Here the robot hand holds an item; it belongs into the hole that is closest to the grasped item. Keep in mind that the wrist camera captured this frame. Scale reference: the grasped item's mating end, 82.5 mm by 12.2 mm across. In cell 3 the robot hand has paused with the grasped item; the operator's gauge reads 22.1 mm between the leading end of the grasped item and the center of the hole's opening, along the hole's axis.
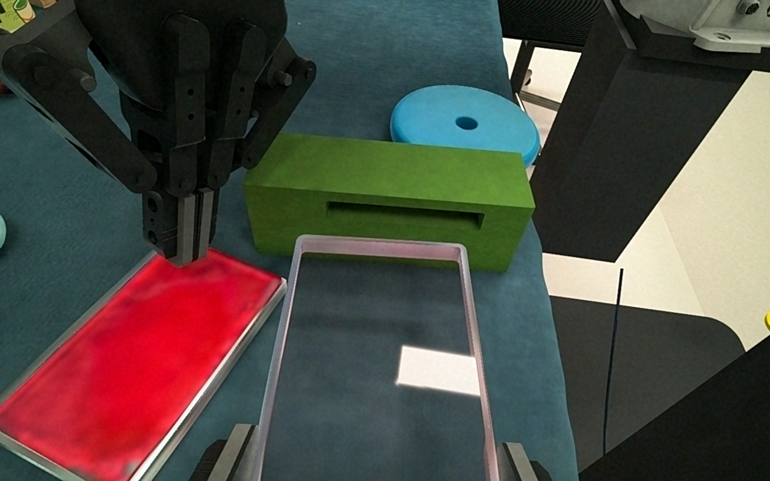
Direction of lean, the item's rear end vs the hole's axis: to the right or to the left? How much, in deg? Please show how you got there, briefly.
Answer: Leading end at x=381, y=245
50 mm back along its center line: x=379, y=333
If it were straight, that would be at x=376, y=334
The difference has a component of 2.6 px to the right
At about 2.36 px/mm, that's 2.6 / 2.36 = 1.1 mm
Its rear end leans asin(1.1 / 50) = 1° that way, so its leading end points to the left
=> Right, 1 degree

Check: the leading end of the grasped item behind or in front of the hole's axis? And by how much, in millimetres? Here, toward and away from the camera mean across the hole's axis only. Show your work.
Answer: Leading end at x=381, y=245, hole at x=404, y=215
Gap along the axis ≈ 22.1 mm
Pushed straight in, it lands at x=383, y=214
Its miss has a component of 0.9 px toward the viewer
Scale that way ≈ 1.34 px/mm
Offset = 0.9 / 1.34 = 0.7 mm
=> In front, 0.7 mm

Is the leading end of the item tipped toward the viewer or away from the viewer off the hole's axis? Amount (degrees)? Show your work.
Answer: If it were straight, the item would be seen about 49° from end-on
It's seen about 48° from end-on
Its rear end leans 49 - 48 = 1° toward the viewer, so its leading end points away from the viewer
=> Away, 1 degree

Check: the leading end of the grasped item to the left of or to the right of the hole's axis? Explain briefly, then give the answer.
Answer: Leading end at x=381, y=245, hole at x=404, y=215
Gap along the axis ≈ 22.1 mm
Pushed straight in, it lands at x=383, y=214
Its miss has a component of 21.6 px to the left
Scale that way ≈ 1.89 px/mm
Offset = 21.6 / 1.89 = 11.4 mm
=> Left
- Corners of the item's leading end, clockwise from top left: x=299, y=232, x=463, y=242, x=459, y=258, x=301, y=249
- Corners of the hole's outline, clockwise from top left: x=325, y=200, x=485, y=213, x=479, y=230, x=326, y=218
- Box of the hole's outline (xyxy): [325, 200, 485, 230]
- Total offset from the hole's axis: 11.4 mm
